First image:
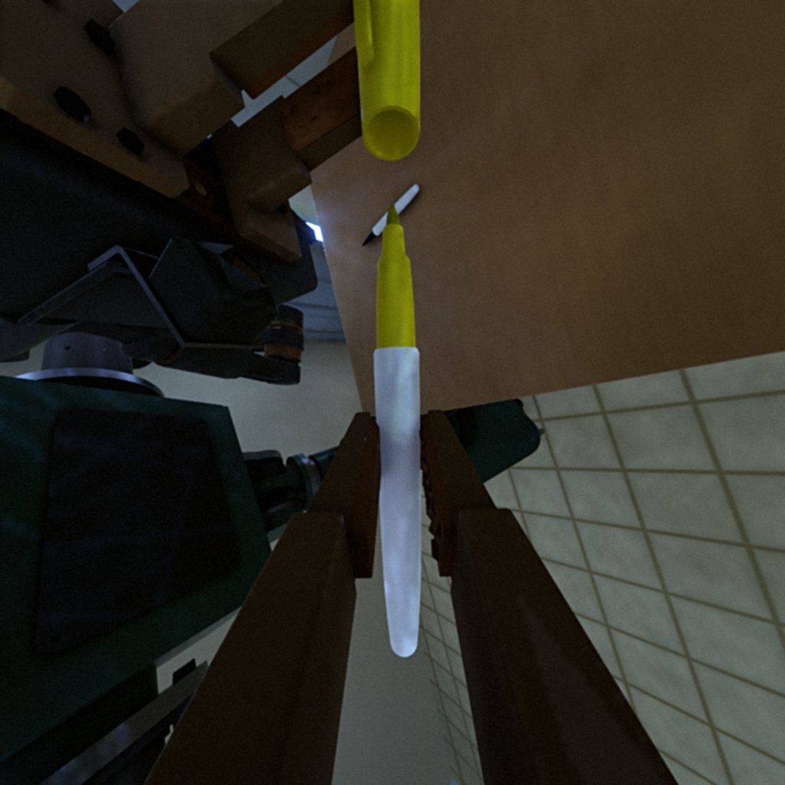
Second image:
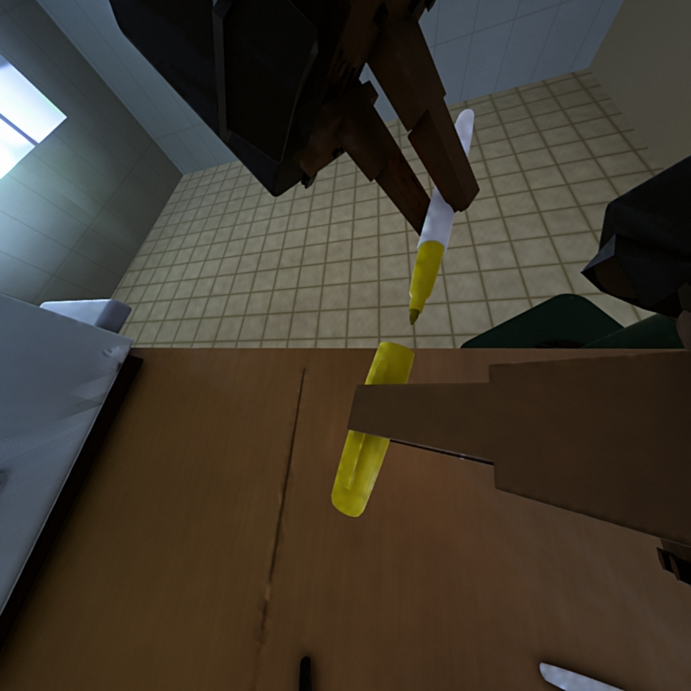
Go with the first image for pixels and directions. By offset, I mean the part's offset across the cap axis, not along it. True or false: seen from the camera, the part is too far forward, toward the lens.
False
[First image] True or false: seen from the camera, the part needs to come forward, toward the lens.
True
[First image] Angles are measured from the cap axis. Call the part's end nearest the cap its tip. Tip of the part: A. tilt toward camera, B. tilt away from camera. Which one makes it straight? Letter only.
A
